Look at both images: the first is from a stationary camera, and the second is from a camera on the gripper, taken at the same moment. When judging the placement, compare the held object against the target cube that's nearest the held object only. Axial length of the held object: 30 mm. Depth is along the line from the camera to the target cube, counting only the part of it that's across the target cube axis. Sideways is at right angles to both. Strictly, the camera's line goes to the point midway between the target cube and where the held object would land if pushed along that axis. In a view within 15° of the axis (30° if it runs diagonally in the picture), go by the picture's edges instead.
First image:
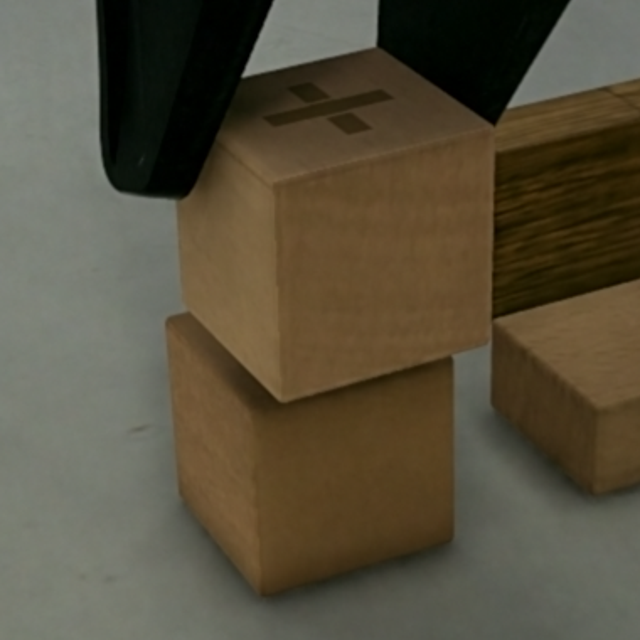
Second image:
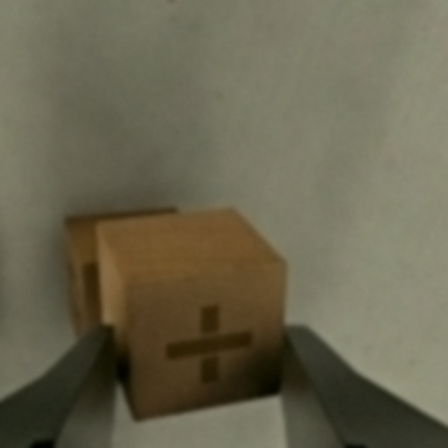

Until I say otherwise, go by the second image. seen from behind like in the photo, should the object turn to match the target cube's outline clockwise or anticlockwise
clockwise

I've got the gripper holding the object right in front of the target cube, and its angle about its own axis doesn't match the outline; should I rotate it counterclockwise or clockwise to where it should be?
Rotate it 2° clockwise.

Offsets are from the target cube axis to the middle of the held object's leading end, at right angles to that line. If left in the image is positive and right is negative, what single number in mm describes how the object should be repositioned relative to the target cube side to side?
+8.1 mm

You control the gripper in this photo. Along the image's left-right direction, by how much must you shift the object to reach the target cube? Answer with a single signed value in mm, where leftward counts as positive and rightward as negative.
+8.1 mm

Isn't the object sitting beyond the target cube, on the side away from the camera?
No
